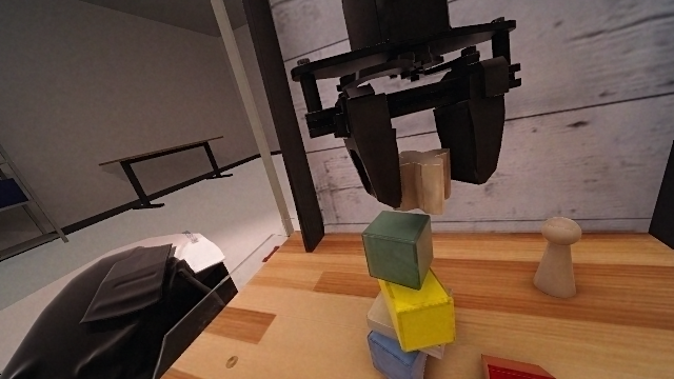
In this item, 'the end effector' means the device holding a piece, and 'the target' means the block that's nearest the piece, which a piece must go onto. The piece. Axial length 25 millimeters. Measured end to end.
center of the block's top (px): x=395, y=223
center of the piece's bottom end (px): x=422, y=201
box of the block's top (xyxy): [359, 209, 430, 242]
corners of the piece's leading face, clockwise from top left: x=406, y=190, x=451, y=192, x=442, y=215, x=391, y=210
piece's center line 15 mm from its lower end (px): x=419, y=175
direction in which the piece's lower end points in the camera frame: [0.22, 0.91, 0.36]
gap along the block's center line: 9.5 mm
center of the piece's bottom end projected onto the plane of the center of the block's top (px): x=423, y=217
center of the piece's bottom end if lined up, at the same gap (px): x=393, y=207

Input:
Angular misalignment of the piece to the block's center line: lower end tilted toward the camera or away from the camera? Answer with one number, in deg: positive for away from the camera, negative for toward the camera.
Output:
2

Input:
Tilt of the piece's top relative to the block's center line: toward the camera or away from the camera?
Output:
toward

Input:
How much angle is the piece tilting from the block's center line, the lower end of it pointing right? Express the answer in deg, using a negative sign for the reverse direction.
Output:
0

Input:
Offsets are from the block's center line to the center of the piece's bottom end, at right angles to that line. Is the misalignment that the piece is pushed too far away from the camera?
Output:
Yes

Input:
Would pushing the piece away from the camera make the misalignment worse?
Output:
Yes

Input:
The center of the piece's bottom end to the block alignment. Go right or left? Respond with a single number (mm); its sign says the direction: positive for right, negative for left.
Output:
-14.9
